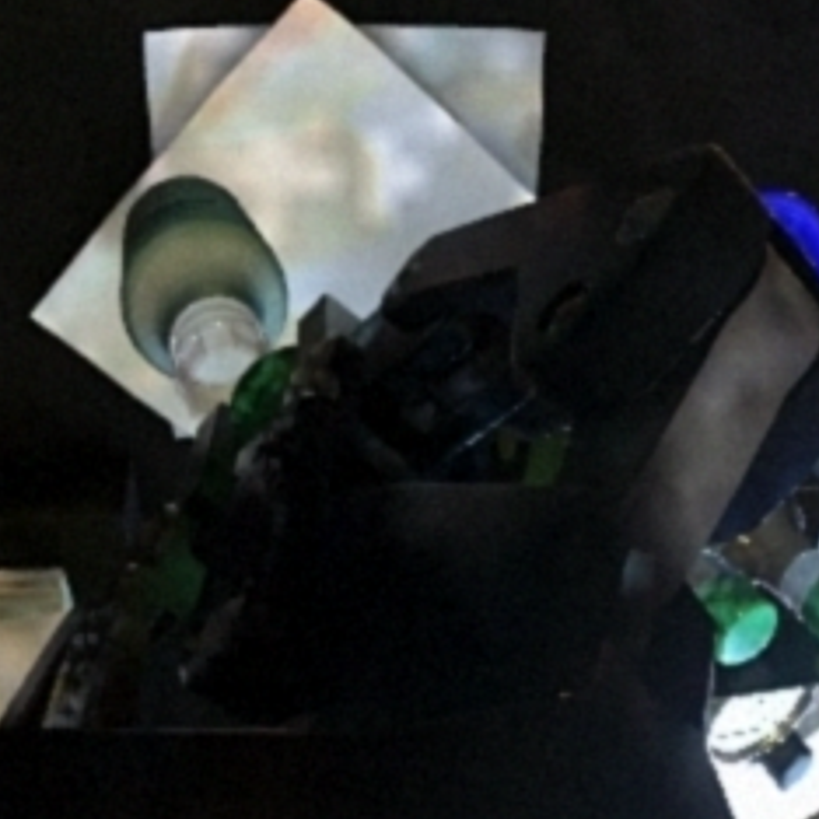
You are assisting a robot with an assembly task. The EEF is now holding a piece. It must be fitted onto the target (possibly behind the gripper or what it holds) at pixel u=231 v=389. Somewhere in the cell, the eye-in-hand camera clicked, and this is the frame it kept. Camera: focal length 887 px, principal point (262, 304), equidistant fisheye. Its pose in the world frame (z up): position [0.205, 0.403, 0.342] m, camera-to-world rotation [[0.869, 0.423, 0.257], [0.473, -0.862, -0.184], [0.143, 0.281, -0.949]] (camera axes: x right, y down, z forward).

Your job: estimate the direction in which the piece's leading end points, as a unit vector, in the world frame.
[-0.18, 0.14, -0.97]

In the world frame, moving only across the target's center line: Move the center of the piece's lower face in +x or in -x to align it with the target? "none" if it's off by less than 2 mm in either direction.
-x

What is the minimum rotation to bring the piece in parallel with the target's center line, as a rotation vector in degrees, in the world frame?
[-8, -10, 0]

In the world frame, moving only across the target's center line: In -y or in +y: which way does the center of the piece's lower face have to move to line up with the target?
-y

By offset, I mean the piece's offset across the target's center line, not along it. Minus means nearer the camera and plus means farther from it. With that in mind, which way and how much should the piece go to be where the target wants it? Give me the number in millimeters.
+2.0 mm

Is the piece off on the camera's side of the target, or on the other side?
the camera's side
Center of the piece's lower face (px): (294, 399)
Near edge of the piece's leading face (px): (276, 347)
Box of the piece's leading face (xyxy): [229, 342, 358, 452]
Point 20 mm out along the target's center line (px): (242, 428)
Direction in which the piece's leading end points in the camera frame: [-0.23, -0.47, 0.85]
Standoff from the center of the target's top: 2.06 cm
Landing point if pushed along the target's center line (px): (277, 362)
